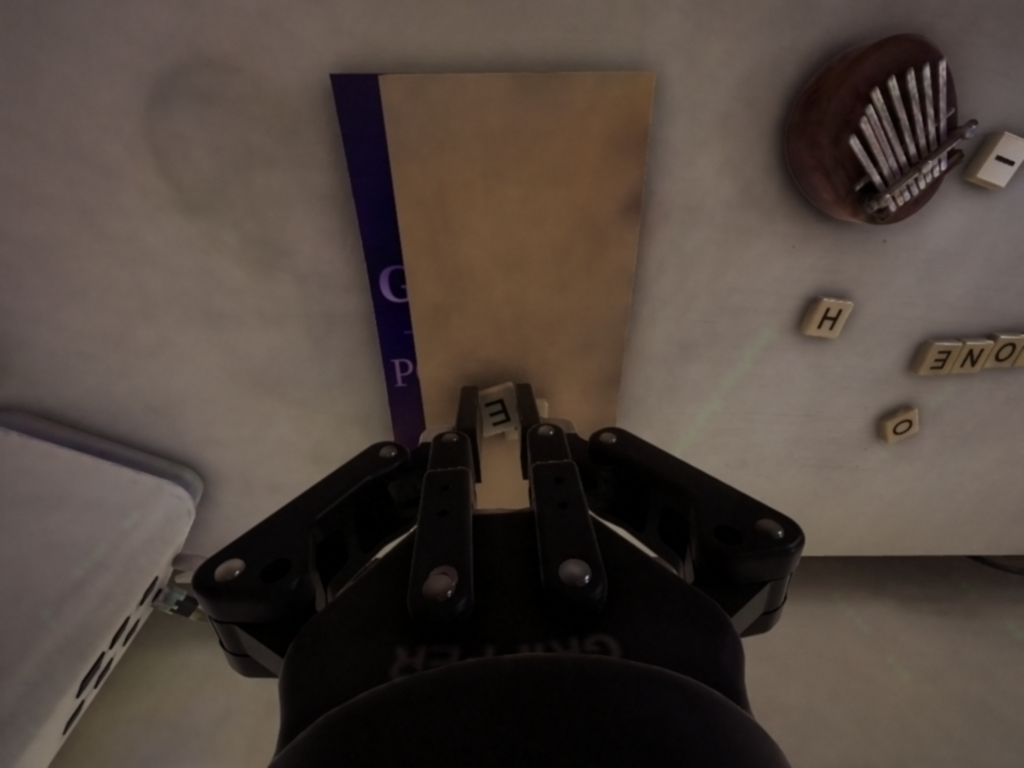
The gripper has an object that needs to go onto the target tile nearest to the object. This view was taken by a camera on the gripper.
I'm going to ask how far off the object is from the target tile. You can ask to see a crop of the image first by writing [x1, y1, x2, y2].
[400, 290, 600, 490]
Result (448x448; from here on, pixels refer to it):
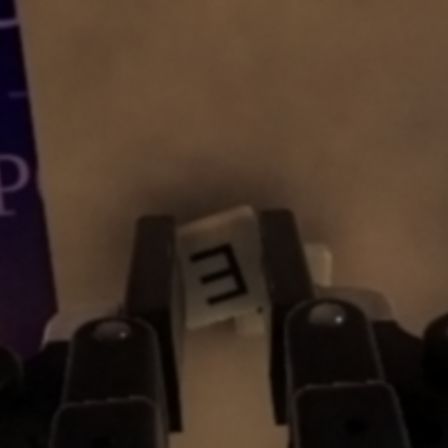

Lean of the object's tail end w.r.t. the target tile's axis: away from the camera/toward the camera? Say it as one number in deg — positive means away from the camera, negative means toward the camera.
-6

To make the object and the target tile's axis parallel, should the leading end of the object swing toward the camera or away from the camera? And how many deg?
toward, 6°

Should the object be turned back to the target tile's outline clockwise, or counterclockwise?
clockwise

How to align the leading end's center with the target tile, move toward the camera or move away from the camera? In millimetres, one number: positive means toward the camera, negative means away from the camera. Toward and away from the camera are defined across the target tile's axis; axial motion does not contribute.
-13.5

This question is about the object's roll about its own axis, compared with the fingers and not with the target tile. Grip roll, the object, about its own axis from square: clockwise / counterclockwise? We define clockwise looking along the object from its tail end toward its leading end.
counterclockwise
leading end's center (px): (218, 262)
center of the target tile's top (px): (283, 295)
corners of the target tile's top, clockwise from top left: (234, 257), (332, 250), (330, 331), (237, 338)
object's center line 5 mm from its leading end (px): (219, 274)
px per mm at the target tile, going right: 5.0
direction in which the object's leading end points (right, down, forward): [-0.06, -0.38, 0.92]
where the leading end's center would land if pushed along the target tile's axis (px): (216, 249)
